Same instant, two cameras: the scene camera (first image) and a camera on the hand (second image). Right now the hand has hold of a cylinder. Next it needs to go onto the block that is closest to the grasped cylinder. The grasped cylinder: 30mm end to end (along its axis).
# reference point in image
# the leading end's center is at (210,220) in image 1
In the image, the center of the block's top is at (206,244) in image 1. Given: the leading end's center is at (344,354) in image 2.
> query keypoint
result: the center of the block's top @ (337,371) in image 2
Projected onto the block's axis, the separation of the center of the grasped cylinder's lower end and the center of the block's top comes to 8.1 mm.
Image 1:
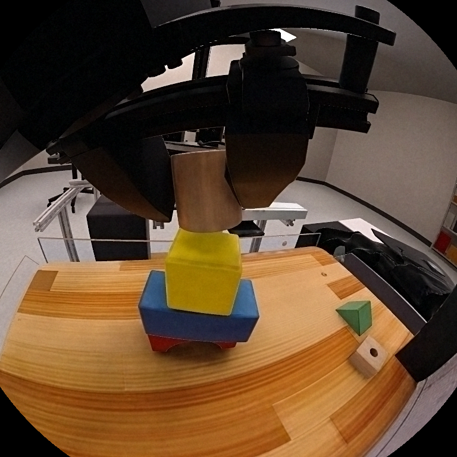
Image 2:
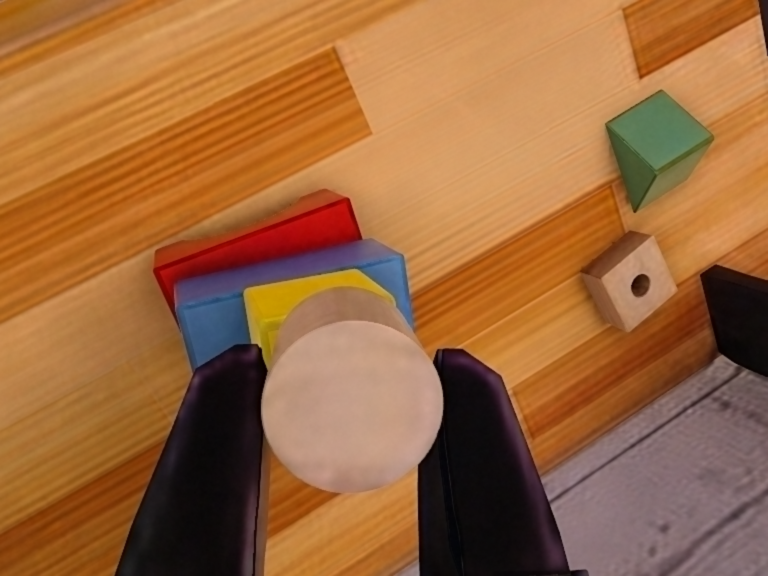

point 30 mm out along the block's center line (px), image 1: (216,175)
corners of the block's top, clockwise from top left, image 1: (179,225), (239,233), (243,270), (163,259)
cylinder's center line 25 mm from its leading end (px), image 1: (205,163)
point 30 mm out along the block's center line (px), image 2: (382,436)
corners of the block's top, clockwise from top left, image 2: (258,323), (397,296), (407,414), (278,447)
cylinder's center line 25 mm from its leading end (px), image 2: (352,398)
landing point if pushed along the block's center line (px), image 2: (334,341)
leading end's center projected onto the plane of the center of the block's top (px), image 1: (208,236)
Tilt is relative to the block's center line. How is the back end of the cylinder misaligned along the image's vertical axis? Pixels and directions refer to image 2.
Tilted up
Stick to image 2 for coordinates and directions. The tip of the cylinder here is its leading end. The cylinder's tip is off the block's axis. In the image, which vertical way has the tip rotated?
Down
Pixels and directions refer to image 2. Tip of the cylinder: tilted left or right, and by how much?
Right by 12.7°
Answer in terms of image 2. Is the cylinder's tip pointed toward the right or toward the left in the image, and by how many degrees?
Toward the right, 12.7°
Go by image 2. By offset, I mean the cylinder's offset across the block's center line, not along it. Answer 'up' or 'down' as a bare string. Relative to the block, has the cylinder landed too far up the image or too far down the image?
up
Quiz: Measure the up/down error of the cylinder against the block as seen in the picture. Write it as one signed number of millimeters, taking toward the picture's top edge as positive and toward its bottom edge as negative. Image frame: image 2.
+7.0 mm
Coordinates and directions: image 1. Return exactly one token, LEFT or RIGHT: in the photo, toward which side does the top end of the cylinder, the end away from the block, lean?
LEFT
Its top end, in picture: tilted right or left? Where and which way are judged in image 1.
left
